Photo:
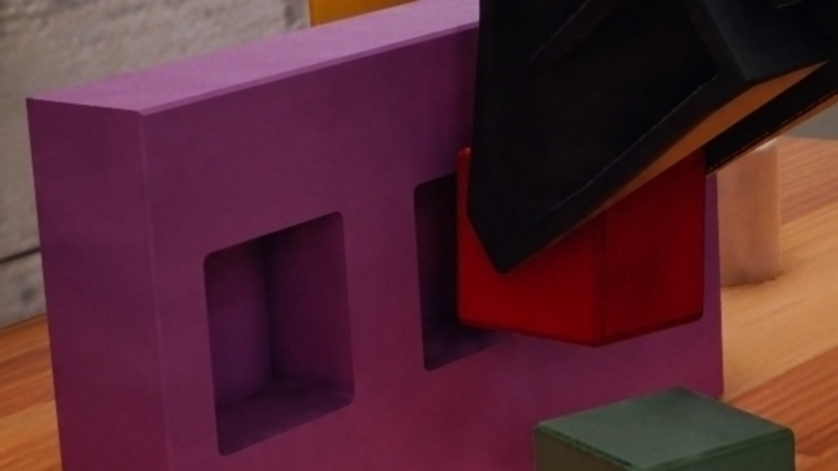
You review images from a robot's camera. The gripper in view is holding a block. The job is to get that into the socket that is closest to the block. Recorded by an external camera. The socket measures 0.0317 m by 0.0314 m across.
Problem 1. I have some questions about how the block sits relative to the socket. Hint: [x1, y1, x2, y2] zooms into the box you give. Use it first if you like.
[270, 1, 740, 471]
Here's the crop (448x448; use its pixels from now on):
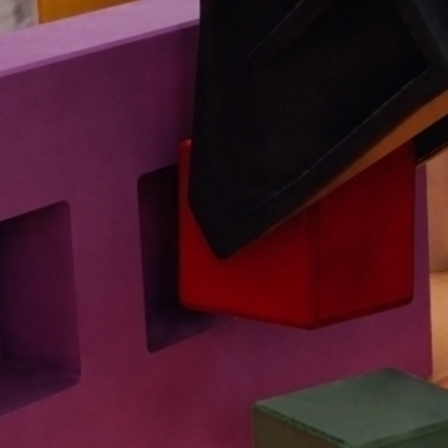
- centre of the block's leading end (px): (229, 214)
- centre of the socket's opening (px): (198, 245)
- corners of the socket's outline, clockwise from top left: (136, 176), (248, 139), (257, 309), (147, 355)
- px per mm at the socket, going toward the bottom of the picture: 5.7
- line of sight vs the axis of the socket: 52 deg
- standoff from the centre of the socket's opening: 3.1 mm
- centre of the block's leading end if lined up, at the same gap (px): (212, 247)
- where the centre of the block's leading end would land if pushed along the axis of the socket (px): (215, 212)
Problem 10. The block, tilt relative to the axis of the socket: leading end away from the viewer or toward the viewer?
away
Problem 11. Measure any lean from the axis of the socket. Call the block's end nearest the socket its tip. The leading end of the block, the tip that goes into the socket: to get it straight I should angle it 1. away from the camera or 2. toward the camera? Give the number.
2
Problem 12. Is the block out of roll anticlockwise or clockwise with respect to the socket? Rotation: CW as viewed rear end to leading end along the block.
clockwise
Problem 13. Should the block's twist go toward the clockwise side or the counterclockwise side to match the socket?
counterclockwise
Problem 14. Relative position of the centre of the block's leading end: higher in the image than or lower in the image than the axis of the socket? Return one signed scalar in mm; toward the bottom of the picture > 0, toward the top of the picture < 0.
-6.2
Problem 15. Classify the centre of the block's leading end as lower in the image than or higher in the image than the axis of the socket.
higher
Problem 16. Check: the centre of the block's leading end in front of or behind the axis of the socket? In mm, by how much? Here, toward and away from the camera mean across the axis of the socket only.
3.4 mm behind
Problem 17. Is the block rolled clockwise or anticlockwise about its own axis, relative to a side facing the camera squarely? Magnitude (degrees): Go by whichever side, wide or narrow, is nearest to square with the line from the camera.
12 deg anticlockwise
